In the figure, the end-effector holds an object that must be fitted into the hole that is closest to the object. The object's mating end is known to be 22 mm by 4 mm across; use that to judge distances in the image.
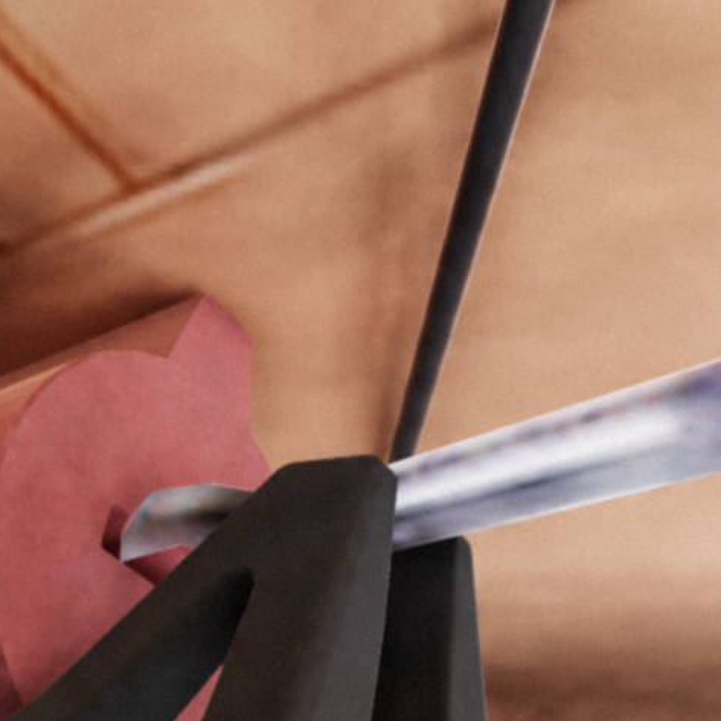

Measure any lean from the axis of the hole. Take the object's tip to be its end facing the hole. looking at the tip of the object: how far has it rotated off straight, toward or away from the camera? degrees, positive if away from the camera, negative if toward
+8°

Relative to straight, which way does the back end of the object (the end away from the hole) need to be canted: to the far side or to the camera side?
Far side

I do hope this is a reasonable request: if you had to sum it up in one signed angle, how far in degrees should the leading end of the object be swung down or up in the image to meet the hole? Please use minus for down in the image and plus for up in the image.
+3°

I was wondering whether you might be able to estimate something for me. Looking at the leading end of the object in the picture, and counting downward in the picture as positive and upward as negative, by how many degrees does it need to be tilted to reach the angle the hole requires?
-3°

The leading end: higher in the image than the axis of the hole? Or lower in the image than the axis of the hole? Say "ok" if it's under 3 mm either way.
ok

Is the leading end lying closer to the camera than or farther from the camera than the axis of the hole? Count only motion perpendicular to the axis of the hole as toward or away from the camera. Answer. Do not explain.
closer

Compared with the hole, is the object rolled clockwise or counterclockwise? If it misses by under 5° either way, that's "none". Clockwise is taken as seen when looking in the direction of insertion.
clockwise

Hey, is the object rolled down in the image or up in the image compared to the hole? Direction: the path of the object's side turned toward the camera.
up

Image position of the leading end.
(155, 575)

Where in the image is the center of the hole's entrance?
(170, 570)

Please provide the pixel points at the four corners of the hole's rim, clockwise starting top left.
(112, 501), (233, 590), (224, 635), (99, 546)

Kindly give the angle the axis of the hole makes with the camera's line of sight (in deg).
48°

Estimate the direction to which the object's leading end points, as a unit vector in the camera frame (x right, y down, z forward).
[-0.62, 0.34, 0.70]

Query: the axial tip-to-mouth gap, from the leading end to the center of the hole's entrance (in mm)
2 mm

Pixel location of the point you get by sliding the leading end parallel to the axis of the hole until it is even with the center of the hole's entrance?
(143, 577)
